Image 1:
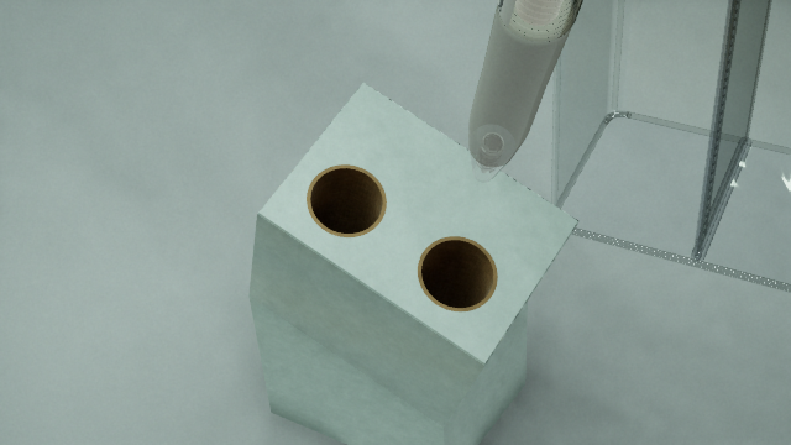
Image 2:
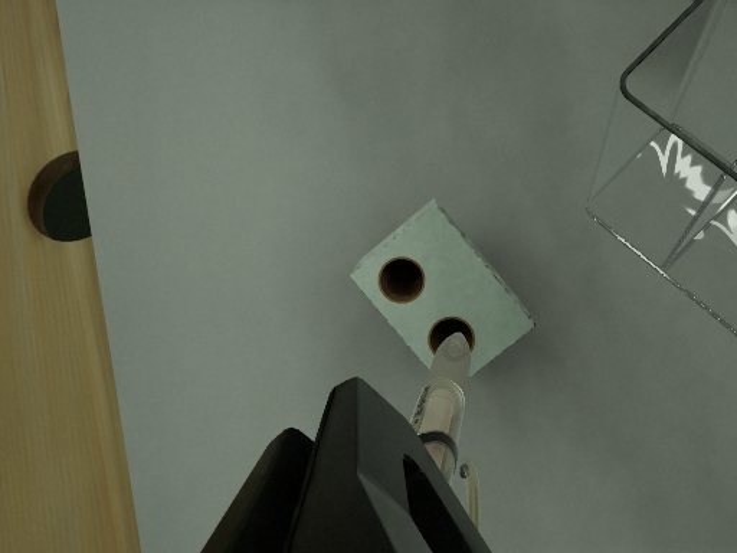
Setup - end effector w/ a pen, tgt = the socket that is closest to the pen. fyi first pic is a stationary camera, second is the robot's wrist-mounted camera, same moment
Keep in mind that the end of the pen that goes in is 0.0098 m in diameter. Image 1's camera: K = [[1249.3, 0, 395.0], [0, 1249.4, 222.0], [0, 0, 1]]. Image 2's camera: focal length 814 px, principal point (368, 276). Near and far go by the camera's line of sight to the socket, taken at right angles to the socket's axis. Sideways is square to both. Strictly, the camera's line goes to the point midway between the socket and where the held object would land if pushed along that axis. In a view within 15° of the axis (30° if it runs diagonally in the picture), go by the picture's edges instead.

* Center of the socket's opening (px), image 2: (451, 339)
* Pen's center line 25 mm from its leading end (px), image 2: (452, 361)

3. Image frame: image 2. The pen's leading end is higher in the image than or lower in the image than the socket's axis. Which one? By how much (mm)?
7 mm higher

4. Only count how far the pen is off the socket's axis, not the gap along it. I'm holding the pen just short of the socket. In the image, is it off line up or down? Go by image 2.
up
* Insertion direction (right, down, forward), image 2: [0.08, -0.14, 0.99]
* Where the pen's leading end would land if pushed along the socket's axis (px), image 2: (455, 319)
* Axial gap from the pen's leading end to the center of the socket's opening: 29 mm
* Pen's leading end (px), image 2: (458, 337)
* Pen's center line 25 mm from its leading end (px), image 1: (503, 111)
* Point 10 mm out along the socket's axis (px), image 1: (467, 253)

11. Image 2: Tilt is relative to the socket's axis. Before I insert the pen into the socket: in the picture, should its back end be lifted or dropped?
Lifted

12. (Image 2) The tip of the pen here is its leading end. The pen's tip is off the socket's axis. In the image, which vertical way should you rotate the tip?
Down
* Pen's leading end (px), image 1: (482, 174)
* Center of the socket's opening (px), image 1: (457, 273)
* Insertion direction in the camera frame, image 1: [-0.14, 0.41, 0.90]
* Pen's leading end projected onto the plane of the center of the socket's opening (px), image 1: (452, 240)

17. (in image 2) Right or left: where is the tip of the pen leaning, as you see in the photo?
right

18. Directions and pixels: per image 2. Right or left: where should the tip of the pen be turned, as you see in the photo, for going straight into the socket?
left

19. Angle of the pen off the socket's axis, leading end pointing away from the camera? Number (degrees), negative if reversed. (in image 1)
5

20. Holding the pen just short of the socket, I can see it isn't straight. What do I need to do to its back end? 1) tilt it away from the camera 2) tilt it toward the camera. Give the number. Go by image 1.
1
